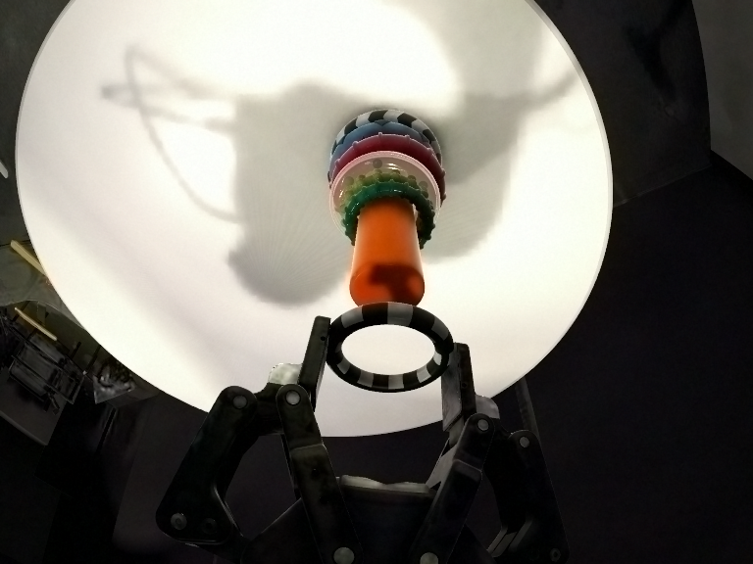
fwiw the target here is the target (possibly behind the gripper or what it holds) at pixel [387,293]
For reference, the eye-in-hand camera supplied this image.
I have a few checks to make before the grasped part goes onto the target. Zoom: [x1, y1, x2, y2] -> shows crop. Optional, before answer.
[280, 180, 490, 390]
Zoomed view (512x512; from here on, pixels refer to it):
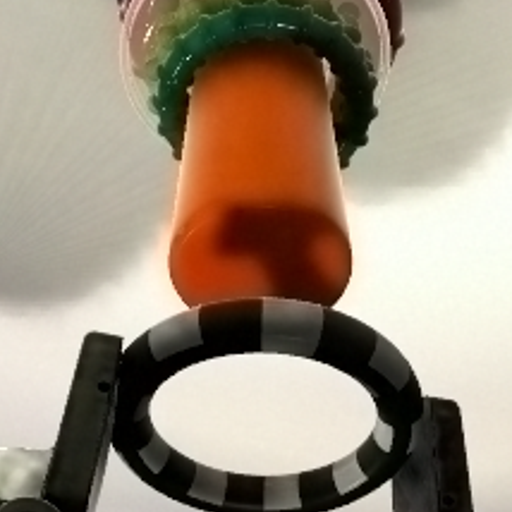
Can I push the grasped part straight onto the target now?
Yes. It's lined up and straight, so slide it straight on.
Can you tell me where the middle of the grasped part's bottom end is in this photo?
[263, 401]
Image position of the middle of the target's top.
[260, 276]
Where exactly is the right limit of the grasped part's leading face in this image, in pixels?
[413, 402]
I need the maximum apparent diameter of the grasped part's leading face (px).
301 px
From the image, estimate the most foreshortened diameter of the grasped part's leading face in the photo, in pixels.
194 px
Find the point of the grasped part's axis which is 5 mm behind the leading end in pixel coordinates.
[262, 422]
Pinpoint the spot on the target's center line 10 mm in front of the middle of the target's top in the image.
[260, 309]
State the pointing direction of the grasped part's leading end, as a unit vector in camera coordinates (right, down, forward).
[0.04, -0.64, 0.76]
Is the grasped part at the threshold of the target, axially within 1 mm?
no
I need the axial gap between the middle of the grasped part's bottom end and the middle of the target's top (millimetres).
33 mm
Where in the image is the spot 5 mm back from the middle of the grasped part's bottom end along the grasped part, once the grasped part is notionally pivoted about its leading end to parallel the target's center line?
[263, 422]
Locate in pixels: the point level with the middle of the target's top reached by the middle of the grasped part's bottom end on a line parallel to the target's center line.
[262, 283]
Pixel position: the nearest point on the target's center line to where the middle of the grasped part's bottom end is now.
[260, 395]
